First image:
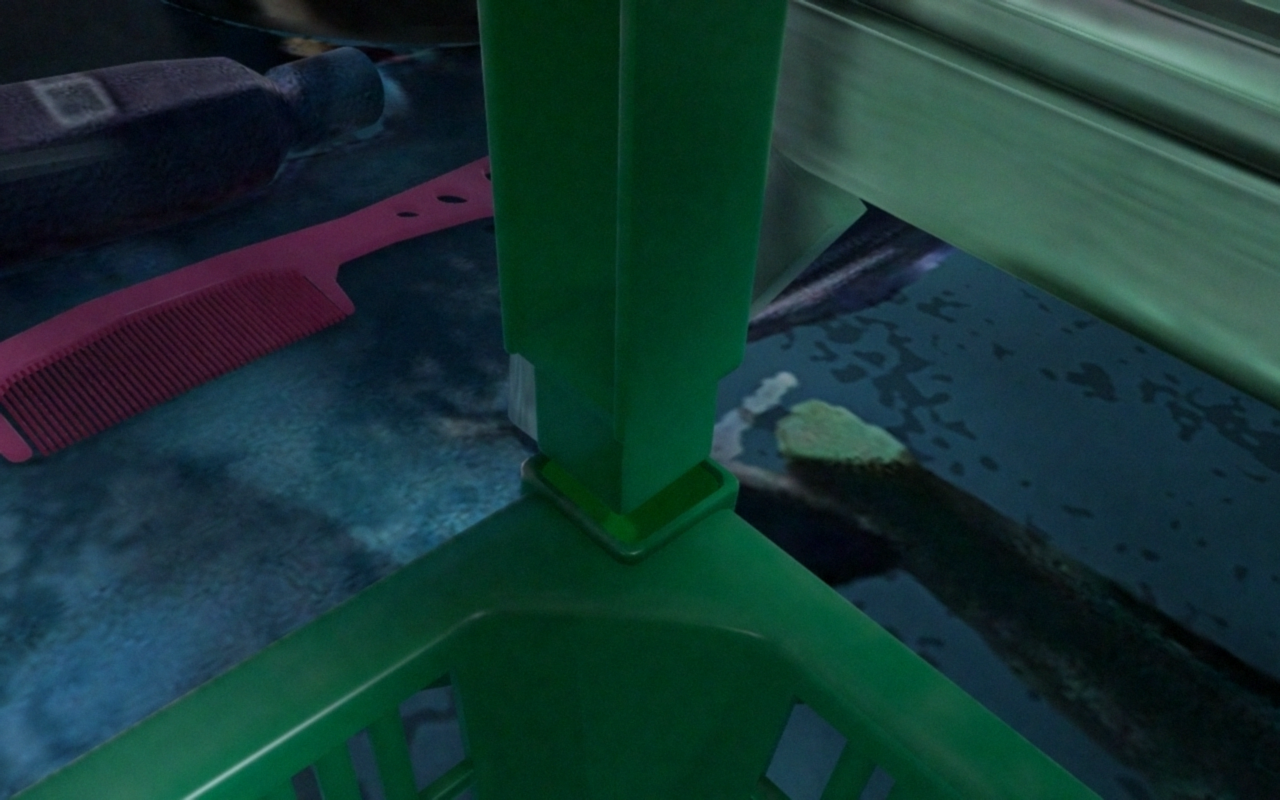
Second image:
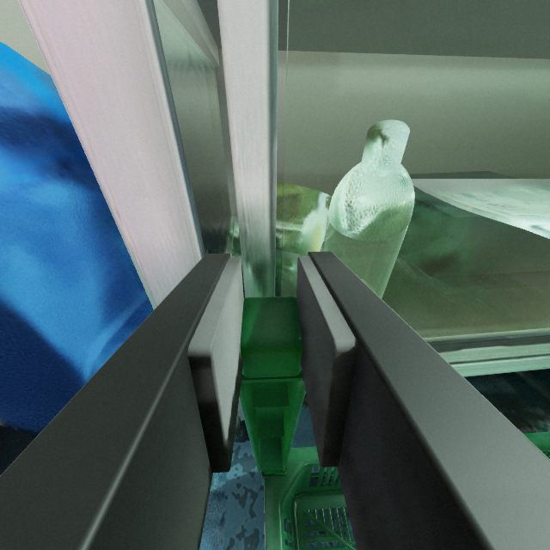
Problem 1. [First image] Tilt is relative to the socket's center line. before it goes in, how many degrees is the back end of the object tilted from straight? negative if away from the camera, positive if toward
+5°
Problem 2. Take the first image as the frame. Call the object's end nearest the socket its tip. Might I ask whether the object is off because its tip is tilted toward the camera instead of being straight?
No
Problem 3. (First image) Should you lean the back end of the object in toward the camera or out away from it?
away
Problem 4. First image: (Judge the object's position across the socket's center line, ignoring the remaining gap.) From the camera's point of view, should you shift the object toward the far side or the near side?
The near side
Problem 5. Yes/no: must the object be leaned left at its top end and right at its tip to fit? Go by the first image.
no
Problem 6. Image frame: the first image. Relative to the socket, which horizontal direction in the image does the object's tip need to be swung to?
Left
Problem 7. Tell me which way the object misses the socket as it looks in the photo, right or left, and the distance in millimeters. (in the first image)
Left, 1 millimeter
